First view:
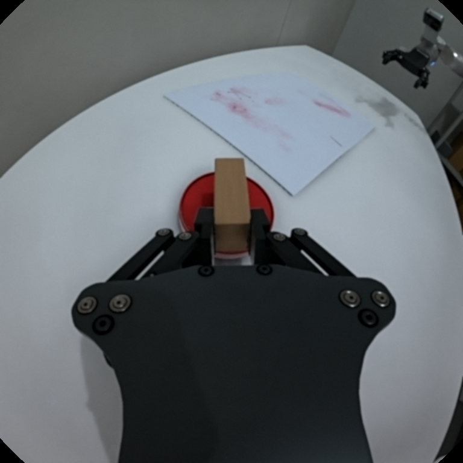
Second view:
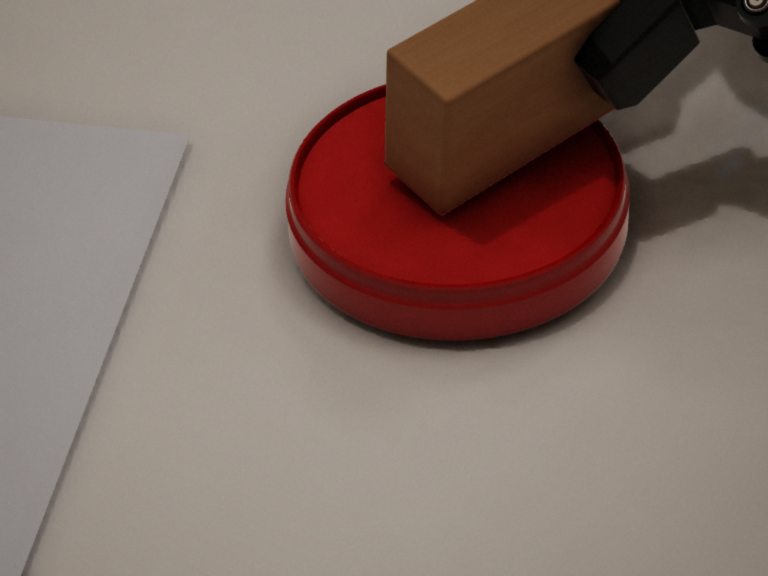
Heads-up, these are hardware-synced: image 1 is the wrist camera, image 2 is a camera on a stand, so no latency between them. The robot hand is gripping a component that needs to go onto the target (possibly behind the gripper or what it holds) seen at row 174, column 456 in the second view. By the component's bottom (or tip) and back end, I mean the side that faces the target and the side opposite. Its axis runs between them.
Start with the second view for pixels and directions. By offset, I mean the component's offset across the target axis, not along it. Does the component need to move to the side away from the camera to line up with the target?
No
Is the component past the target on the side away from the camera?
Yes
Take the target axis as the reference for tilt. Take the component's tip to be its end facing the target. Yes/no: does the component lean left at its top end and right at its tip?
no
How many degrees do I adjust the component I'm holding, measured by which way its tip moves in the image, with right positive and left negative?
3.8°
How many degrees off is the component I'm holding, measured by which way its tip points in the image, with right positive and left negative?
-3.8°
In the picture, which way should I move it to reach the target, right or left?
left
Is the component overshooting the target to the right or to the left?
right
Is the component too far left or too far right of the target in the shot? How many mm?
Right, 8.8 mm
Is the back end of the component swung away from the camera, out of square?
No
